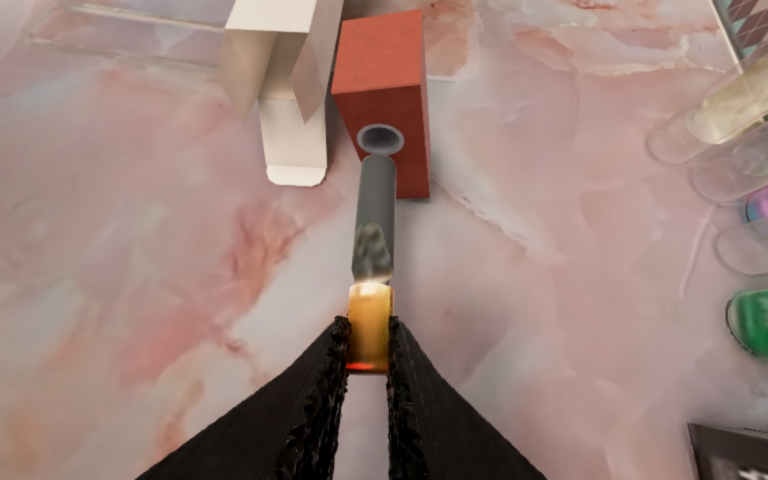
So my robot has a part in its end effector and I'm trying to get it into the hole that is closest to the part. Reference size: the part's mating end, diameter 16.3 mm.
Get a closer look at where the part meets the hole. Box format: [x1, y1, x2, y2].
[290, 60, 520, 290]
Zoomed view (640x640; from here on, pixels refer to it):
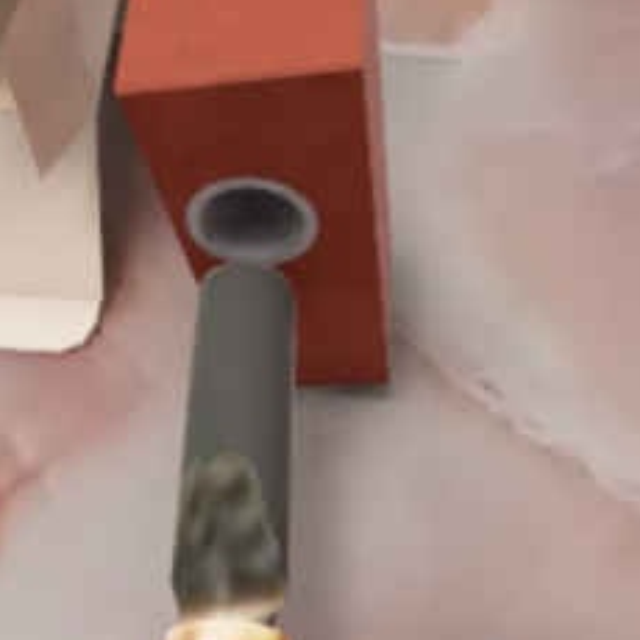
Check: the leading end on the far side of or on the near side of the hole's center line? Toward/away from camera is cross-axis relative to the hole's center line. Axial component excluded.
far side
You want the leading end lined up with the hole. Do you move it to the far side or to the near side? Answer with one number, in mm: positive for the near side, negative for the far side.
4
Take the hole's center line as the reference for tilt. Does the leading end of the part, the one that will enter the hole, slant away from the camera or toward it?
away
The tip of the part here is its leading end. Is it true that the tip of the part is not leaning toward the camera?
Yes
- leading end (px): (246, 294)
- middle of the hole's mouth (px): (251, 225)
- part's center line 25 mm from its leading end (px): (238, 422)
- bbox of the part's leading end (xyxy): [197, 259, 295, 326]
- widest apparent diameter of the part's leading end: 98 px
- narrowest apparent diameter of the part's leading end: 67 px
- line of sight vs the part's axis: 48.7 degrees
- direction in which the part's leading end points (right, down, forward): [0.04, -0.89, 0.46]
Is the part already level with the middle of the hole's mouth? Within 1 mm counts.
no
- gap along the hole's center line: 11 mm
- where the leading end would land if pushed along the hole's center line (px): (251, 239)
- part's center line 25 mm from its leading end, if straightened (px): (235, 431)
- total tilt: 7.0 degrees
